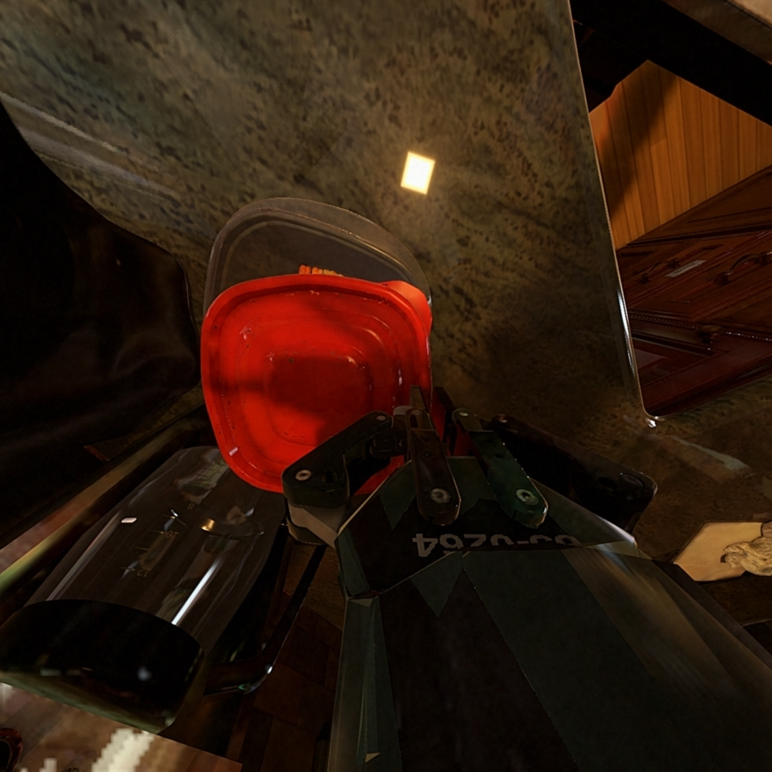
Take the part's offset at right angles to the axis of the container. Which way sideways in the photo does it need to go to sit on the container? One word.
left
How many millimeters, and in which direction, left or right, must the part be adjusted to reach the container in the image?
9 mm, left
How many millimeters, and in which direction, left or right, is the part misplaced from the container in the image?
9 mm, right
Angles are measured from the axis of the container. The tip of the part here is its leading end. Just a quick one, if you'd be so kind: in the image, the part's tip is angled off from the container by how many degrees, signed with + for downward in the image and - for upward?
+10.3°
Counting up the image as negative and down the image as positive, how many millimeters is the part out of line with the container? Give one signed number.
+30 mm
